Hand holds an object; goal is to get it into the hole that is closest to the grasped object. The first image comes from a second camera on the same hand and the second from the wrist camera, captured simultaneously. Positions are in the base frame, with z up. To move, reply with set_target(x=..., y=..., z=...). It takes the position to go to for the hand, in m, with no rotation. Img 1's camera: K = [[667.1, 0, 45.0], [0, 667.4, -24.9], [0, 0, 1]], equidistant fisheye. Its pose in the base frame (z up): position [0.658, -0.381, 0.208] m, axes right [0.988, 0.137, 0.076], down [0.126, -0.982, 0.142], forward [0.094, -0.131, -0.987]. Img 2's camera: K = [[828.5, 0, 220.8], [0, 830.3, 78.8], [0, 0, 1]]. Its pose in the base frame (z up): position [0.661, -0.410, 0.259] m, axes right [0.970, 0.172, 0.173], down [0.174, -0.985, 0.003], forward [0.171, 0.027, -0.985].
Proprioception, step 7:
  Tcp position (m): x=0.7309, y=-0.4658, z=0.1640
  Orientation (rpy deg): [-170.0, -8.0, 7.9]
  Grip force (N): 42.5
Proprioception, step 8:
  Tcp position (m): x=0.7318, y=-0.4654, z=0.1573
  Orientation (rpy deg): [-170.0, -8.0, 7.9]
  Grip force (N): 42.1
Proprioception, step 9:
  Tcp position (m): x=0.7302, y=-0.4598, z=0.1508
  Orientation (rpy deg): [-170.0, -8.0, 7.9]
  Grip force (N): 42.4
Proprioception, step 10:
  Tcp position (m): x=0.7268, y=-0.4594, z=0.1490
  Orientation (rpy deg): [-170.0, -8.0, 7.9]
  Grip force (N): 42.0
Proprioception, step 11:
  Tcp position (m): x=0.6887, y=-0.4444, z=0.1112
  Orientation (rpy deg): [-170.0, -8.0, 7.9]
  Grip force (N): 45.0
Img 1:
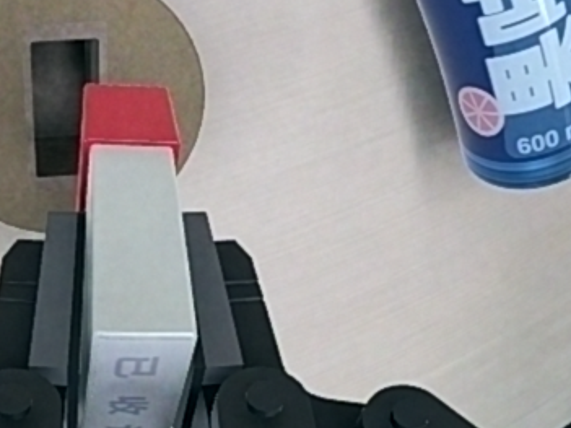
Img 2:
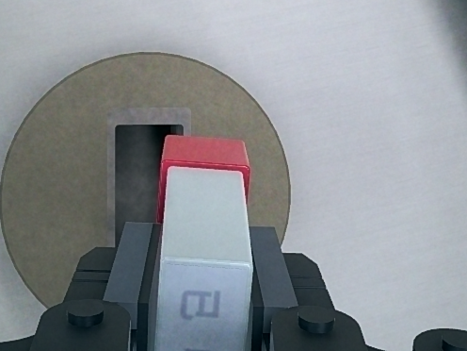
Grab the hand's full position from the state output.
x=0.6887, y=-0.4444, z=0.1112

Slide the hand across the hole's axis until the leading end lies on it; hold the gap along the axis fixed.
set_target(x=0.6810, y=-0.4457, z=0.1112)

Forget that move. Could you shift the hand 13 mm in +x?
set_target(x=0.7017, y=-0.4444, z=0.1112)
